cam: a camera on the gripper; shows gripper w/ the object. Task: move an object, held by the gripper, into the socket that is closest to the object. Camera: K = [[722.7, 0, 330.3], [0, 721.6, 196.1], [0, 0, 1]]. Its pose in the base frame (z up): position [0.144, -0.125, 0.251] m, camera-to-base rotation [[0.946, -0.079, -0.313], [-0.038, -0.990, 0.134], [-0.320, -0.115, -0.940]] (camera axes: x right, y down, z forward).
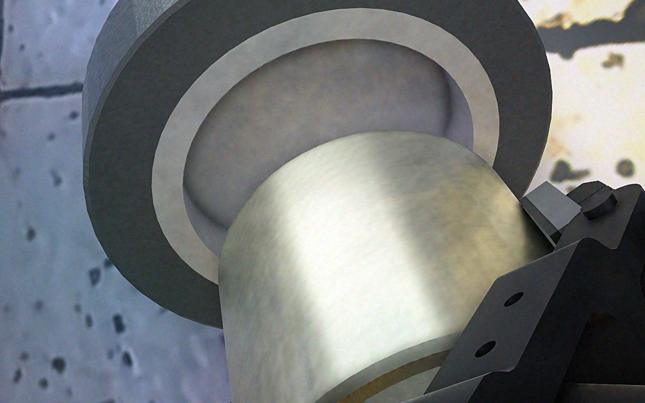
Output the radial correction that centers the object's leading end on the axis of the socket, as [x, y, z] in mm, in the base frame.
[0.1, 8.1, 10.7]
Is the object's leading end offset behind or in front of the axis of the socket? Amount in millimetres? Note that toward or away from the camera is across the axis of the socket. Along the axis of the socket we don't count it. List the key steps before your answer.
Leading end at (370, 263), socket at (334, 175)
Gap along the axis ≈ 17.6 mm
Pushed straight in, it lands at (348, 213)
Its miss has a component of 41.1 px away from the viewer
Scale that way ≈ 3.07 px/mm
Offset = 41.1 / 3.07 = 13.4 mm
=> 13.4 mm behind
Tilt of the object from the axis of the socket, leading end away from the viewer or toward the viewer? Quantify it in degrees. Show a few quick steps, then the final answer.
If it were straight, the object would be seen about 48° from end-on
It's seen about 40° from end-on
Its tail end leans 48 - 40 = 8° toward the viewer, so its leading end points away from the viewer
=> 8° away
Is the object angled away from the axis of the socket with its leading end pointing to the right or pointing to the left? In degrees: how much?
1° right
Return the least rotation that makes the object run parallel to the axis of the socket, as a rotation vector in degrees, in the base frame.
[7, 4, -1]
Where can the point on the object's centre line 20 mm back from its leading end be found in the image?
(394, 322)
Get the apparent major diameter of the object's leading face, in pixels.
306
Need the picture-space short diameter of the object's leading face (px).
234
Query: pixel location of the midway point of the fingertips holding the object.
(411, 332)
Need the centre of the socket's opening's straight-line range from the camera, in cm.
16.9 cm
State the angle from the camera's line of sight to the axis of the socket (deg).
41
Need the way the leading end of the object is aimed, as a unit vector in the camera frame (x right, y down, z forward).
[-0.20, -0.53, 0.83]
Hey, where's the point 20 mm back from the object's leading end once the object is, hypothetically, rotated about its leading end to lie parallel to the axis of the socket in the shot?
(400, 329)
